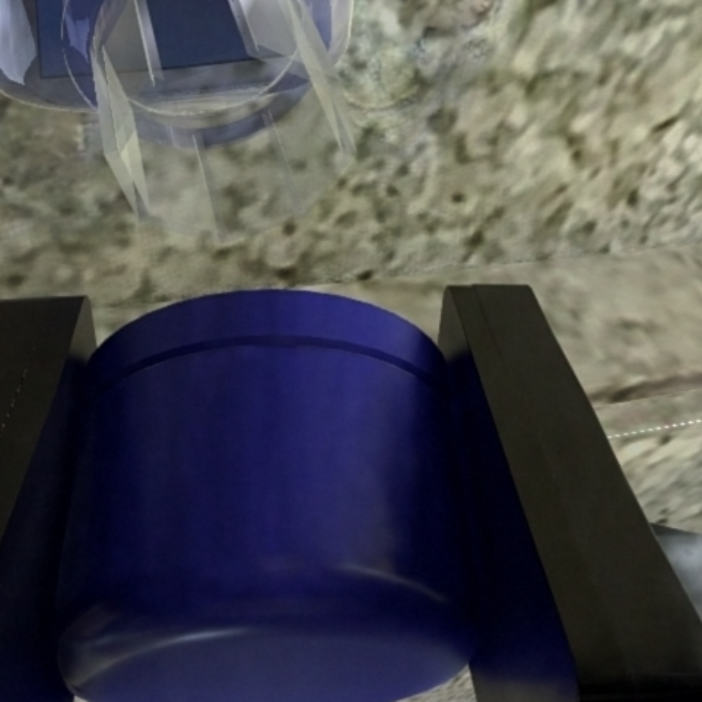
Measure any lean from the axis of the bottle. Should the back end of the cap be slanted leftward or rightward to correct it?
It should be slanted rightward.

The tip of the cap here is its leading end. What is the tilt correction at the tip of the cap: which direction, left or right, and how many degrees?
Left, 13°

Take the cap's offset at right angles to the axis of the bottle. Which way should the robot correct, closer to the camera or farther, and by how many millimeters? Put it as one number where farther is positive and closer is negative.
-5.3 mm

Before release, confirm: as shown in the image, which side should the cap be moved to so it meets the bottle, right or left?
Right

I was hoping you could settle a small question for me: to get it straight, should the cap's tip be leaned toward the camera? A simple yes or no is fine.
No
